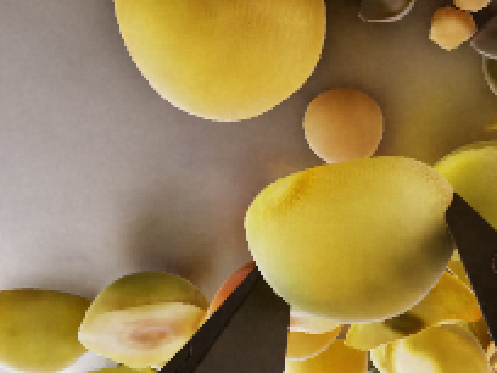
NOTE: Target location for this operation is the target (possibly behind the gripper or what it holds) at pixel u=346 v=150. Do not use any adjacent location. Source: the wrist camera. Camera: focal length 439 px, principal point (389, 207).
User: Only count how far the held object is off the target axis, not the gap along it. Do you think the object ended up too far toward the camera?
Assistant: Yes
